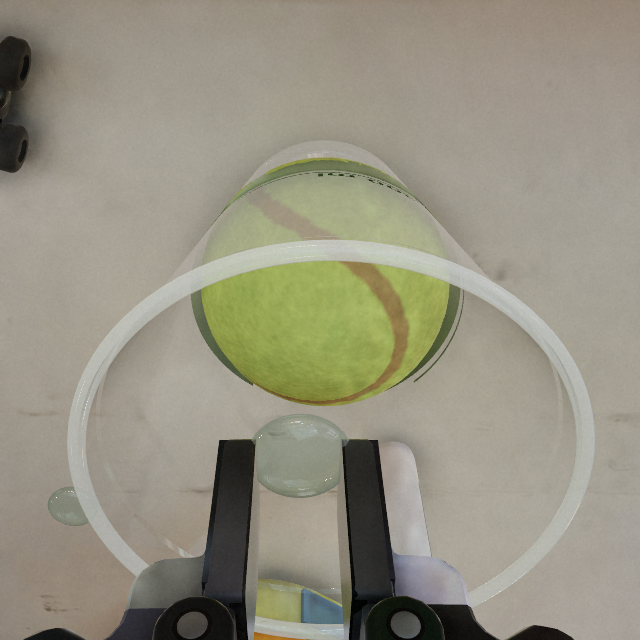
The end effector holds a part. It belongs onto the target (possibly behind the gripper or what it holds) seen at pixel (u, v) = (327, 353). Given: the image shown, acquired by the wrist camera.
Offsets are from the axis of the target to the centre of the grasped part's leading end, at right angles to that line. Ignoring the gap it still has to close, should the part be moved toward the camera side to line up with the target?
Yes

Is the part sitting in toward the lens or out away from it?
out

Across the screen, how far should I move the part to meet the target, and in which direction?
6 mm to the right

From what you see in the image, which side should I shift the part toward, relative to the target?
The right
